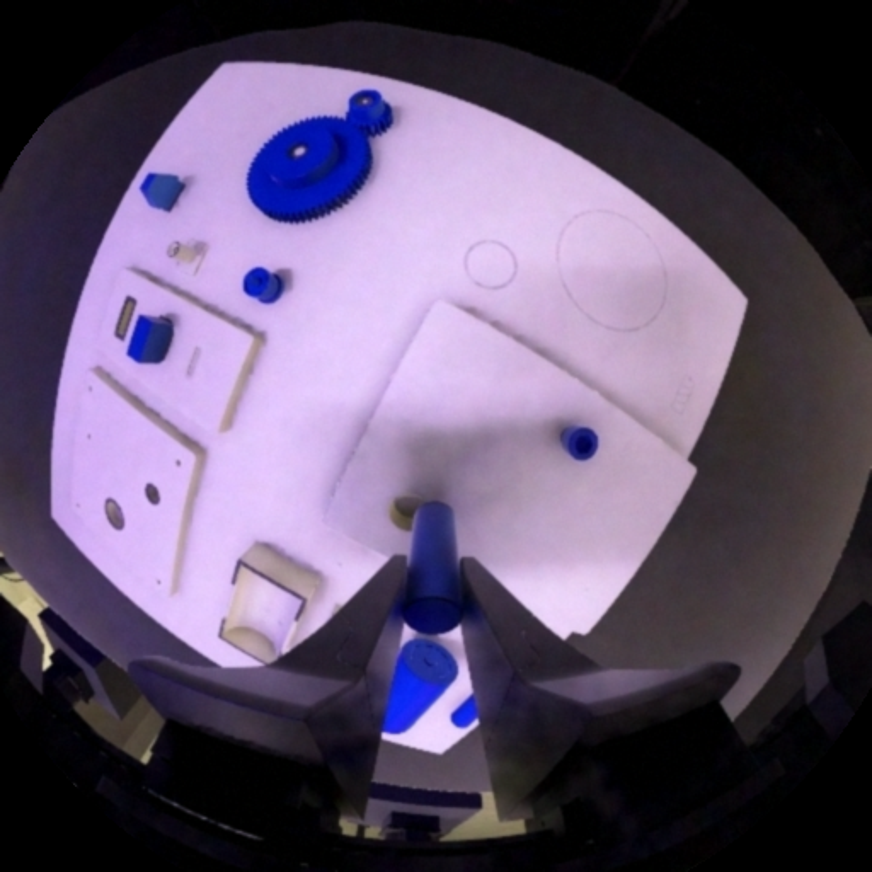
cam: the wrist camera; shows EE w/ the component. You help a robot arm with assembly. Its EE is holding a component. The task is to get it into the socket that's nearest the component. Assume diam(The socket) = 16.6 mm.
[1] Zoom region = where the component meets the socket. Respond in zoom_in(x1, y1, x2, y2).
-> zoom_in(310, 420, 520, 630)
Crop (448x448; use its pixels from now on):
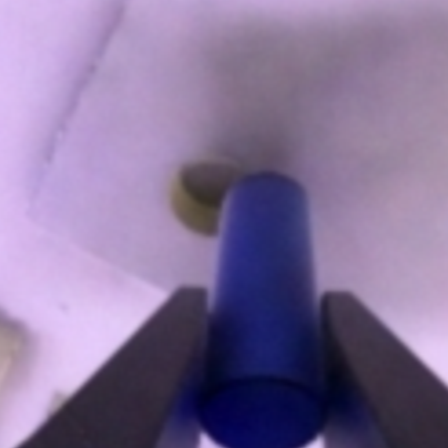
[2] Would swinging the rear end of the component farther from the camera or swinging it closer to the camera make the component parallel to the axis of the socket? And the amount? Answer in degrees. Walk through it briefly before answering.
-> If it were straight, the component would be seen about 23° from end-on
It's seen about 33° from end-on
Its rear end leans 33 - 23 = 10° farther from the camera, so its leading end points closer to the camera
Answer: Closer, 10°
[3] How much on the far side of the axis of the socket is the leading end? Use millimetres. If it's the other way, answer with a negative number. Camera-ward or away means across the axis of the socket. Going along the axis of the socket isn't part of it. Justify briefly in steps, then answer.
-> Leading end at [267, 209], socket at [212, 196]
Gap along the axis ≈ 10.5 mm
Pushed straight in, it lands at [267, 187]
Its miss has a component of 13.7 px closer to the camera
Scale that way ≈ 4.79 px/mm
Offset = 13.7 / 4.79 = 2.9 mm
Answer: -2.9
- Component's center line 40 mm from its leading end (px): [263, 367]
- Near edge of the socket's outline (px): [215, 155]
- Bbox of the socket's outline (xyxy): [169, 155, 256, 235]
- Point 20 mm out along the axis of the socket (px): [204, 241]
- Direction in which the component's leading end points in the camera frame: [0.01, -0.33, 0.94]
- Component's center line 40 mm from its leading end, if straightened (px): [268, 329]
